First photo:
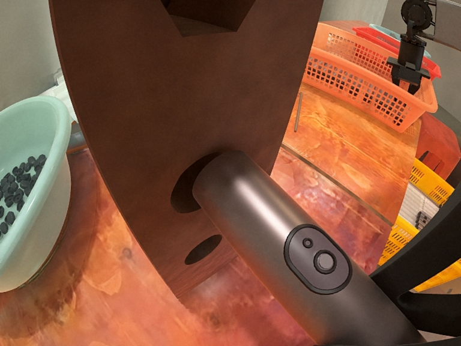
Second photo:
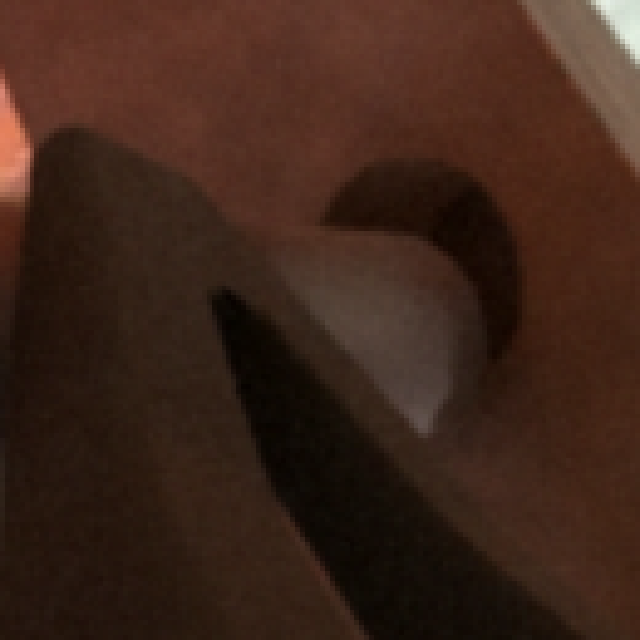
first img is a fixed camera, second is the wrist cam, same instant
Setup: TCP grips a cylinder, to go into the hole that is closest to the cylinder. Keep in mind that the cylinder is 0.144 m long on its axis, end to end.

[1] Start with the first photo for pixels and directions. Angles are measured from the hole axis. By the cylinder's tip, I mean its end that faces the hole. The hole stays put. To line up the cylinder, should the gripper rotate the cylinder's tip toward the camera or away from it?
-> Rotate the tip 2° toward the camera.
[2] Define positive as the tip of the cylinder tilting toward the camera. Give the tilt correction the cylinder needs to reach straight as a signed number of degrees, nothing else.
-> 2
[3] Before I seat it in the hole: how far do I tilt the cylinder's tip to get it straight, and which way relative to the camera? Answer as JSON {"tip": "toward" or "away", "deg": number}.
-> {"tip": "toward", "deg": 2}
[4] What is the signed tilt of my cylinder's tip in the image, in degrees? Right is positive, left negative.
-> 3°
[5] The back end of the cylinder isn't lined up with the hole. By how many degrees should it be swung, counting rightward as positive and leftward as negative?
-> +3°
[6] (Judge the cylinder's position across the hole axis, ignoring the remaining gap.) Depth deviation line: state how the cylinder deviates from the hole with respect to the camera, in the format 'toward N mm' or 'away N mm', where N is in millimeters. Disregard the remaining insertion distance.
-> toward 2.7 mm
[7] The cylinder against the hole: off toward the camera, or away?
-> toward the camera
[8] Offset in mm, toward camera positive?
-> 2.7 mm
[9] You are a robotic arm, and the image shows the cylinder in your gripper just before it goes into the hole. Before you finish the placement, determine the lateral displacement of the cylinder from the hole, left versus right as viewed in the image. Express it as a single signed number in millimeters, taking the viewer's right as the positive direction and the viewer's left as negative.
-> +5.9 mm
